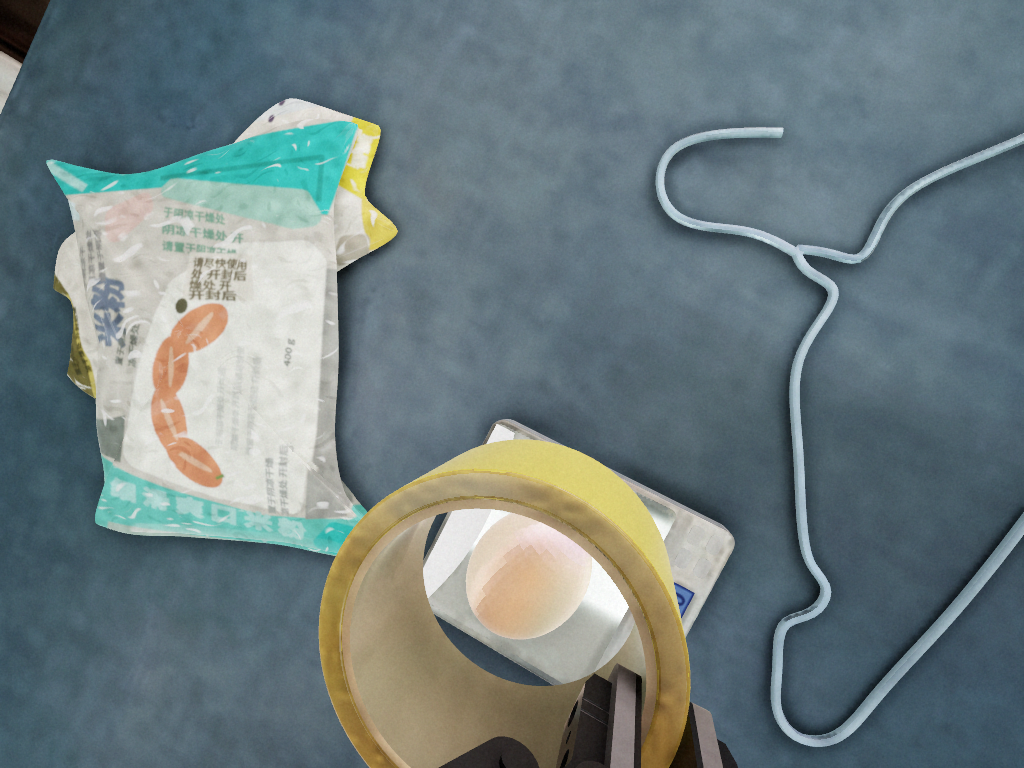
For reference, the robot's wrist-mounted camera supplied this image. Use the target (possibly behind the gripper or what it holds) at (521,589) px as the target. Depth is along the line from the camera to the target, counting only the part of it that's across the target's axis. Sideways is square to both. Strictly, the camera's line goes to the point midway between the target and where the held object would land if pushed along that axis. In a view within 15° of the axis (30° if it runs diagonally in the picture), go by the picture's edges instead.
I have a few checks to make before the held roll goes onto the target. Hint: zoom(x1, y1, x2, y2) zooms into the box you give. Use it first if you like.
zoom(300, 298, 770, 768)
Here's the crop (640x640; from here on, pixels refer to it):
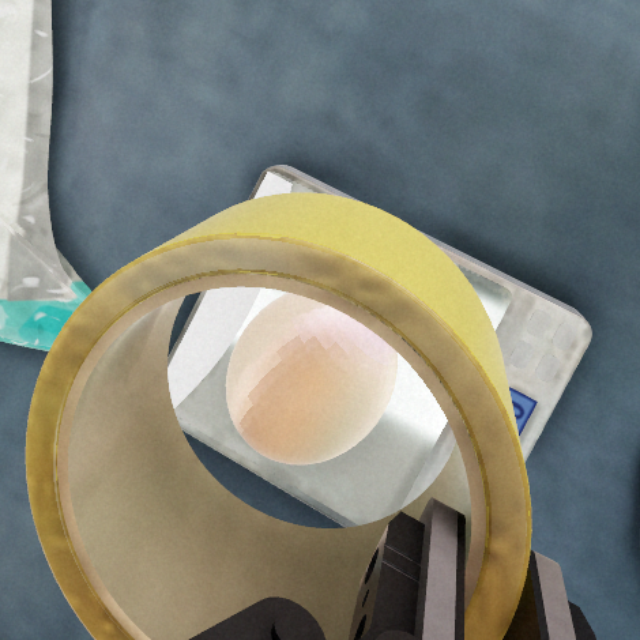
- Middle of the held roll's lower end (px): [308, 380]
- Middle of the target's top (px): [301, 397]
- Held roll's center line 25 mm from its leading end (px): [287, 425]
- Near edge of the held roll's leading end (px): [384, 210]
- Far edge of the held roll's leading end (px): [238, 538]
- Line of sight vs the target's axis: 21.9 degrees
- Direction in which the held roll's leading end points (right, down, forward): [0.22, -0.05, 0.97]
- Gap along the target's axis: 10.5 mm
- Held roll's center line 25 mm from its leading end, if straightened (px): [292, 416]
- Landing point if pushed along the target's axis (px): [314, 367]

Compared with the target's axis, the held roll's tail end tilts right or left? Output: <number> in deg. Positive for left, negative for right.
0.5

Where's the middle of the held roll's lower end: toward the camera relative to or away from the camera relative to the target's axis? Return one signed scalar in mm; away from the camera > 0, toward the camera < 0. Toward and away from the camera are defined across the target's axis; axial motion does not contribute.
-9.3

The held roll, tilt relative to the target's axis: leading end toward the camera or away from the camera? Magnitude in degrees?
5.6 degrees toward
